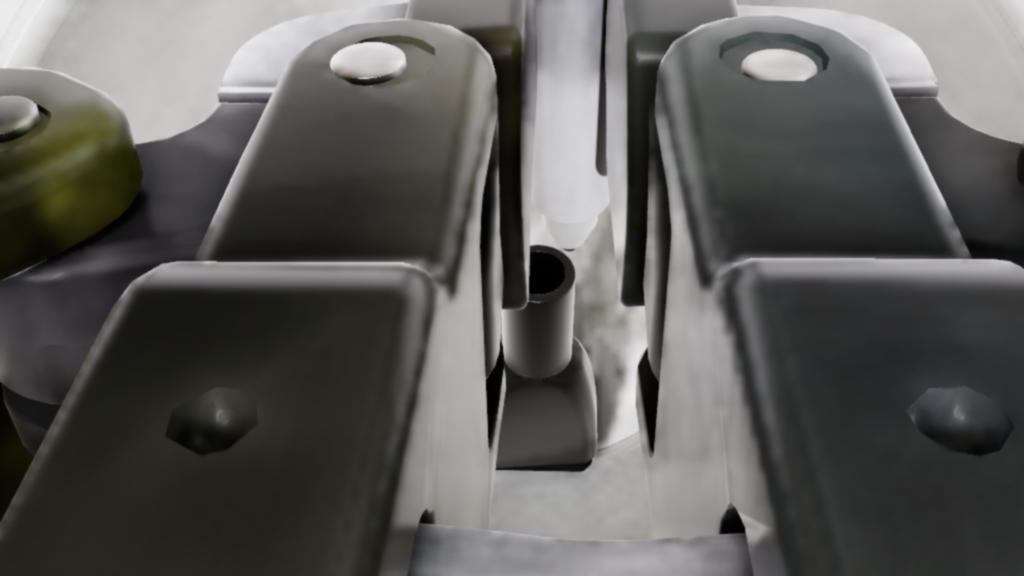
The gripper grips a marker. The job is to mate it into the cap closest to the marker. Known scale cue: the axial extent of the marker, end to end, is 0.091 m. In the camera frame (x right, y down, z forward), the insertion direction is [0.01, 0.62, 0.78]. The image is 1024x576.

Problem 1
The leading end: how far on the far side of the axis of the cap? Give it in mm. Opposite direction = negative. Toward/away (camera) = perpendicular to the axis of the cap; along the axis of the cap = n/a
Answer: -3.0
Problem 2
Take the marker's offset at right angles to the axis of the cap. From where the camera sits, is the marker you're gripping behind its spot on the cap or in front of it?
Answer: In front
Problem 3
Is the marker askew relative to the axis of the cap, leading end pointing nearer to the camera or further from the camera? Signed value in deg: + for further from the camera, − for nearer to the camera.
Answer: 12
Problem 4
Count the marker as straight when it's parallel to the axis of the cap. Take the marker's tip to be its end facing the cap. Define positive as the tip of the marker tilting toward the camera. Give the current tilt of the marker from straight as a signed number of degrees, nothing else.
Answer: -12
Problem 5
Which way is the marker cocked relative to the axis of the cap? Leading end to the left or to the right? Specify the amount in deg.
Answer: right, 1°
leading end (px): [569, 250]
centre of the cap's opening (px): [538, 272]
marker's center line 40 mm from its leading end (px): [572, 58]
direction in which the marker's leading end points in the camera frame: [0.03, 0.44, 0.90]
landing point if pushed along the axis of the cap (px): [567, 290]
